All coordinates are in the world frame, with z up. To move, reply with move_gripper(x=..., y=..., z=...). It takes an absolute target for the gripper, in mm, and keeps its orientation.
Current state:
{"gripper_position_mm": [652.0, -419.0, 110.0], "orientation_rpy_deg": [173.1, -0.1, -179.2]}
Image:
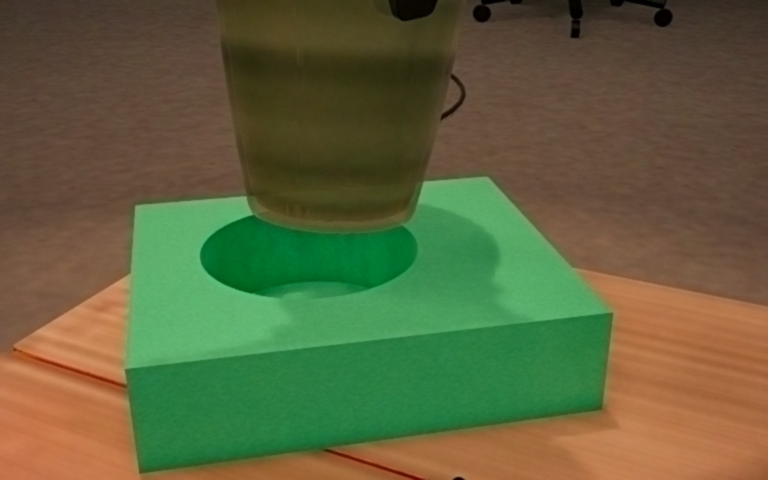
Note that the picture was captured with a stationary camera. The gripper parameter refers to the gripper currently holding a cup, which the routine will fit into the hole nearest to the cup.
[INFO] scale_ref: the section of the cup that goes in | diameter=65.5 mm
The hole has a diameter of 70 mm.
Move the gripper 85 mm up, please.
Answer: move_gripper(x=652.0, y=-419.0, z=195.0)
